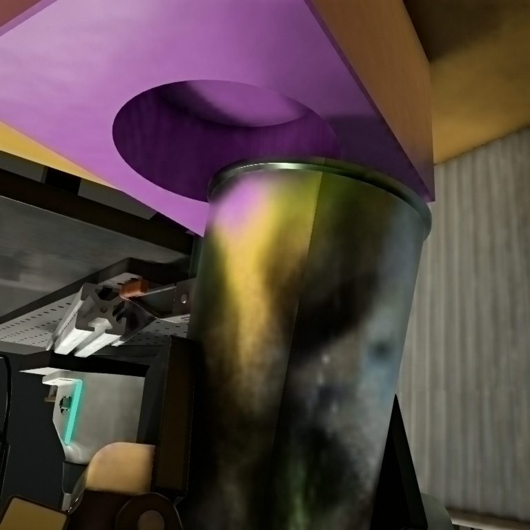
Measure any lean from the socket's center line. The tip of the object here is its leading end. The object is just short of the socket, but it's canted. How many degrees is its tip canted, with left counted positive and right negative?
-7°

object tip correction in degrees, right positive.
-7

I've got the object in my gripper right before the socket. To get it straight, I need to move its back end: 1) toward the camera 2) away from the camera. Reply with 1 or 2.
1

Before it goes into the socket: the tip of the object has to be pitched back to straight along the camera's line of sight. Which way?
Away from the lens

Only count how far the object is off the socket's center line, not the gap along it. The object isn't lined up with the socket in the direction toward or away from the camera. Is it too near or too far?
Too far

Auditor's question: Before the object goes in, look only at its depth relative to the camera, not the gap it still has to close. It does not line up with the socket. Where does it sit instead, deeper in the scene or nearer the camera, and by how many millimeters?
Deeper in the scene, 6 mm

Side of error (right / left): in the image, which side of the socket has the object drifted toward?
Right

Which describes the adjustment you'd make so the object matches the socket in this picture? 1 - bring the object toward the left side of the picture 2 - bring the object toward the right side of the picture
1
